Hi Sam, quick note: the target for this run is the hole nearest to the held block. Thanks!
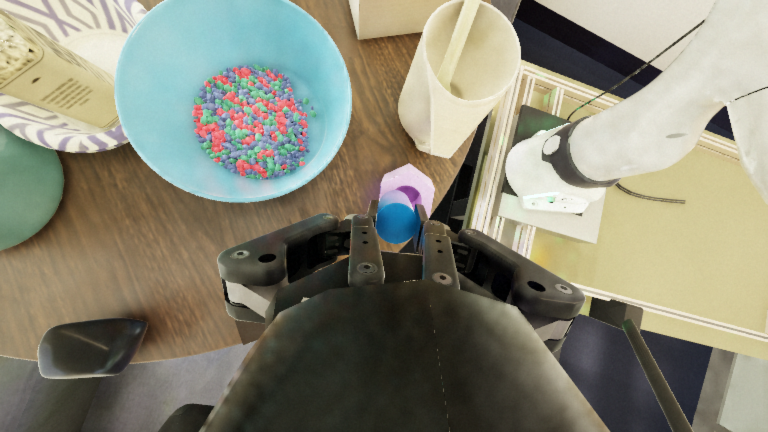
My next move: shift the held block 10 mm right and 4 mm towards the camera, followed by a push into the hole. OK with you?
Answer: Not yet. Swing the held block's rear end 3.7° left and 7.5° away from the camera, pivoting on its leading end. Then make that move, and slide it straight in.
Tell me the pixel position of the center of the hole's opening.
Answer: [405, 201]
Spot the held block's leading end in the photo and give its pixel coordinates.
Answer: [394, 205]
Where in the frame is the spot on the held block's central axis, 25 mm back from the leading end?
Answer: [395, 211]
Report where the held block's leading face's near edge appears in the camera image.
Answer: [395, 189]
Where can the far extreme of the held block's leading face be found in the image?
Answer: [393, 220]
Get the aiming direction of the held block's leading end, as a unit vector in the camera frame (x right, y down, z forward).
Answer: [0.03, -0.26, 0.97]
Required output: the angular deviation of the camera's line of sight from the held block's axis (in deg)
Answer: 12.3
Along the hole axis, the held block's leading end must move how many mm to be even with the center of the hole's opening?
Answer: Can't tell exactly from this far: roughly 0 to 17 mm. A closer look would settle it.
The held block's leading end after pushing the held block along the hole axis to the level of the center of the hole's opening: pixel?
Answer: [394, 204]
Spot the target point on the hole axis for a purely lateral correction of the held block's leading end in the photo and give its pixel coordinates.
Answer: [405, 202]
